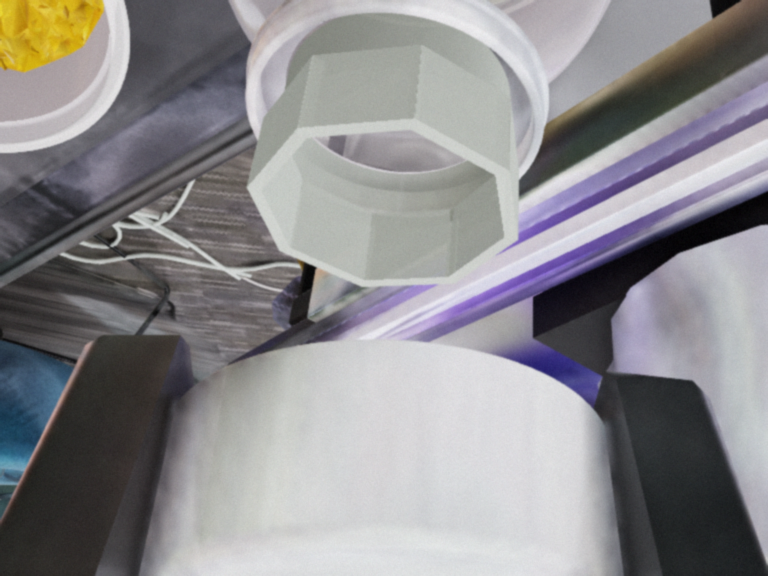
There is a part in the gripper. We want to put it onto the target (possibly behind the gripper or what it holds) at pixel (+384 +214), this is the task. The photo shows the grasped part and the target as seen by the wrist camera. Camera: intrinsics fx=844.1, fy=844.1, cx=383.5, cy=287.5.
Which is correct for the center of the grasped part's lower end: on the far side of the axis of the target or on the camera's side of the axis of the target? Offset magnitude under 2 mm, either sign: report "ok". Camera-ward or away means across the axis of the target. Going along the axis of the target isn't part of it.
Camera's side

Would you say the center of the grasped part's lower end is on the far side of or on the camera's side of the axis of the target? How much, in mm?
7.0 mm to the camera's side

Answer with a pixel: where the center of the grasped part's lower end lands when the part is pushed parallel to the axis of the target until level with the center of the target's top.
[416, 173]

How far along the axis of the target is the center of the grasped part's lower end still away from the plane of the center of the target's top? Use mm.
29.8 mm

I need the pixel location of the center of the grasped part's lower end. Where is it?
[387, 458]

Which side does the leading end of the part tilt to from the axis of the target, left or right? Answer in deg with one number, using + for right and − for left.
-4

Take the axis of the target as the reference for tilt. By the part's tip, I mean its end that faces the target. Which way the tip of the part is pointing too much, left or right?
It points too much to the left.

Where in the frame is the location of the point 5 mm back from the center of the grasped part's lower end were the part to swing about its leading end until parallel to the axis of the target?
[380, 520]

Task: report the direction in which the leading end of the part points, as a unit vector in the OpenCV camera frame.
[0.03, -0.80, 0.60]

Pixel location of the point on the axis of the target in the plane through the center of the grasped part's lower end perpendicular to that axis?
[350, 484]

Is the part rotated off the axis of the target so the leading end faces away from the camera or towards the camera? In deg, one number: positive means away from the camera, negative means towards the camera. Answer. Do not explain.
+4

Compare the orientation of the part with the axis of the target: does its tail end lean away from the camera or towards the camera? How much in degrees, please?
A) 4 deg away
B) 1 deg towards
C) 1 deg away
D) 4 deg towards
D

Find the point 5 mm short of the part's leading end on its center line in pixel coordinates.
[385, 518]
